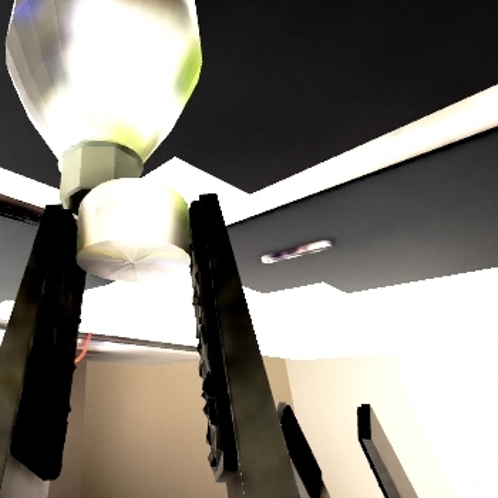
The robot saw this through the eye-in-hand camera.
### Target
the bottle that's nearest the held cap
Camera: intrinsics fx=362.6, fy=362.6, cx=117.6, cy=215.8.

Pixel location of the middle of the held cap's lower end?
[133, 205]
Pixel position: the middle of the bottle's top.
[99, 205]
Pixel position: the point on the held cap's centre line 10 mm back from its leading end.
[133, 239]
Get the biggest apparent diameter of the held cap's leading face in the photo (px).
105 px
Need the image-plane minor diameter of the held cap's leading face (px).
54 px
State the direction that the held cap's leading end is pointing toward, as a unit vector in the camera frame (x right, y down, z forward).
[0.03, -0.87, 0.49]
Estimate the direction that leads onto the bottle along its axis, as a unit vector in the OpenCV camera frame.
[0.01, -0.89, 0.45]
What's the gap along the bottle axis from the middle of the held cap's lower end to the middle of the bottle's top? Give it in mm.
3.4 mm
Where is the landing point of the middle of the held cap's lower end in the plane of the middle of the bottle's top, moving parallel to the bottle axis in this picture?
[133, 194]
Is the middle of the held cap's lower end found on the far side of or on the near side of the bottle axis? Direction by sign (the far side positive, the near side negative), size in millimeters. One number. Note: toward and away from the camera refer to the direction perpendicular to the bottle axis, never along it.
-6.4
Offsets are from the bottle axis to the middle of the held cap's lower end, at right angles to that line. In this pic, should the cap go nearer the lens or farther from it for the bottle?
Farther
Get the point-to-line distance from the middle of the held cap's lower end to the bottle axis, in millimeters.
11.4 mm
